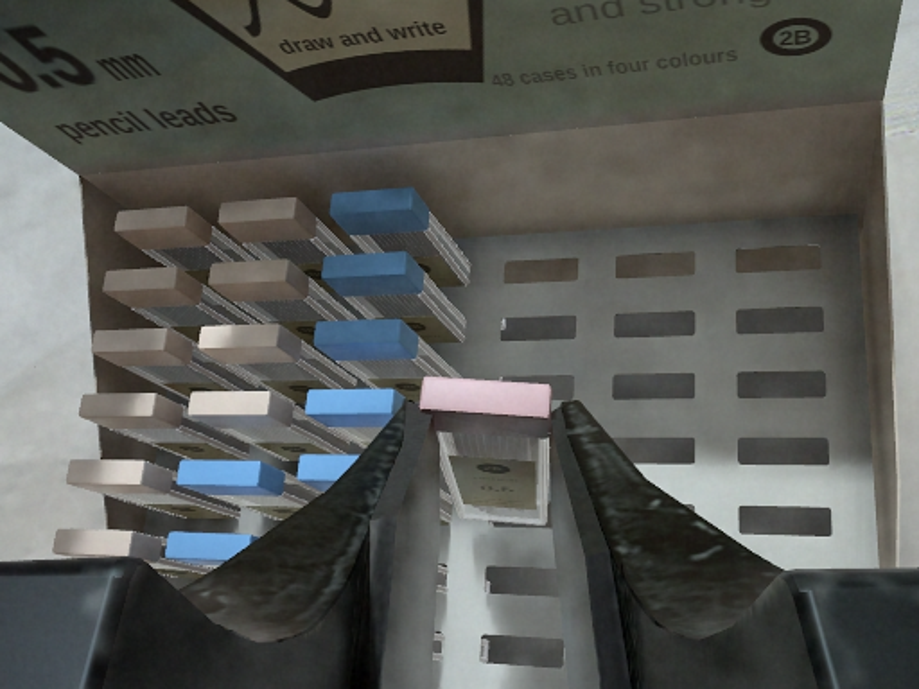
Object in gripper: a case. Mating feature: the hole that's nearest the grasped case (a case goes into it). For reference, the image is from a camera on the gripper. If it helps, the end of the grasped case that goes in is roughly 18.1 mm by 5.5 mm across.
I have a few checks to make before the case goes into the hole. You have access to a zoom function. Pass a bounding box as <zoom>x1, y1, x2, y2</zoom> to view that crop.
<zoom>310, 260, 680, 630</zoom>
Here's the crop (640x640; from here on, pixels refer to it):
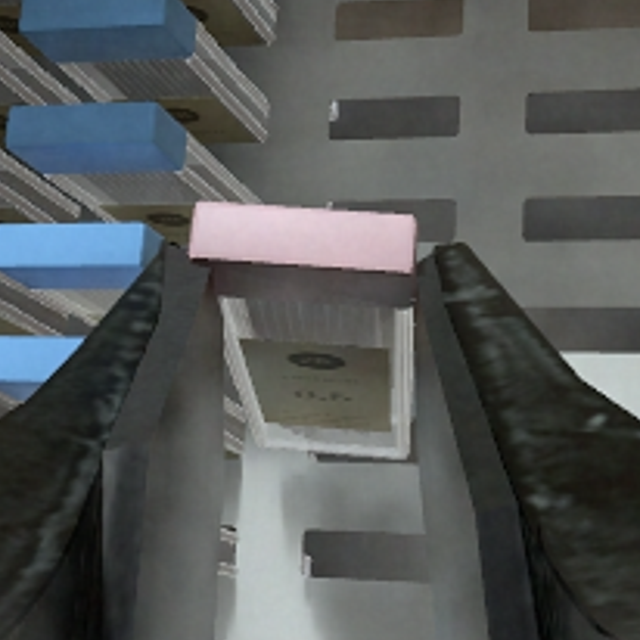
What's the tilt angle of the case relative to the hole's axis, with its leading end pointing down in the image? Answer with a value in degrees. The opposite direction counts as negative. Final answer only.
2
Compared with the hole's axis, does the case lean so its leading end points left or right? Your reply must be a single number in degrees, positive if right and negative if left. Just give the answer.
-13
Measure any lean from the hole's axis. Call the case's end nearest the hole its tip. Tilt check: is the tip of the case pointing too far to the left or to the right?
left
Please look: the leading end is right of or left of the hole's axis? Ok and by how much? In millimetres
left, 3.0 mm
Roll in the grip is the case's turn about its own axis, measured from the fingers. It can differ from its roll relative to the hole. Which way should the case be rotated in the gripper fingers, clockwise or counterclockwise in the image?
Counterclockwise
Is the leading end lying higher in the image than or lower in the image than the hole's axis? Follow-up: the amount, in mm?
lower, 0.5 mm
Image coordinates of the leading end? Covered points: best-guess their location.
[333, 432]
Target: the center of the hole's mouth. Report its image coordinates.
[377, 440]
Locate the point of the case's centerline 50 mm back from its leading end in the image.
[315, 316]
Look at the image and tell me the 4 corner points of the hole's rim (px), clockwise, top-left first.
[309, 414], [448, 417], [446, 466], [306, 462]
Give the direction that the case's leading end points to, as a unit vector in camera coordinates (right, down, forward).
[0.07, 0.37, 0.93]
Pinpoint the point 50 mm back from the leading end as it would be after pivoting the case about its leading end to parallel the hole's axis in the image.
[194, 344]
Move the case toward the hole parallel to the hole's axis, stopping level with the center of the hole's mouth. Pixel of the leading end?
[353, 445]
